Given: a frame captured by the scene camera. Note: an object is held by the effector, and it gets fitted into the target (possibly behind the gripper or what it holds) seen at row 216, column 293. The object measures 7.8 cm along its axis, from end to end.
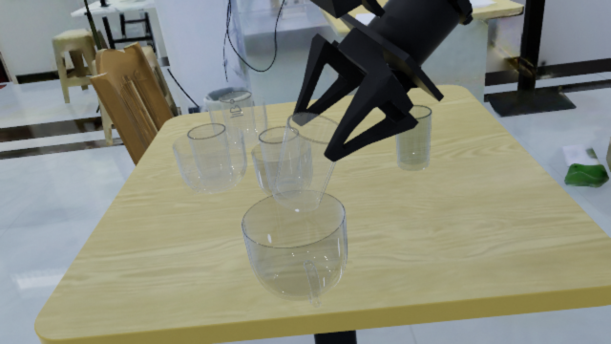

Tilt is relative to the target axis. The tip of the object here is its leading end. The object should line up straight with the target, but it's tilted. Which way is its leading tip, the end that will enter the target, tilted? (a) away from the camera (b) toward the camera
a

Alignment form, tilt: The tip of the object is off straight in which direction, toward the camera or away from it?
The tip is off straight by 7° away from the camera.

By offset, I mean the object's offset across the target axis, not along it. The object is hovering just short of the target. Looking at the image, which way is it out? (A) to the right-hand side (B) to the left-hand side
A

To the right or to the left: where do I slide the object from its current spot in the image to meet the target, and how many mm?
To the left, 5.3 mm

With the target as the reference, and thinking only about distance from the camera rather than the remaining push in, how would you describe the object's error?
Further from the camera than the target

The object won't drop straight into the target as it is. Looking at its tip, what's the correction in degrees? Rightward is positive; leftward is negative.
+20°
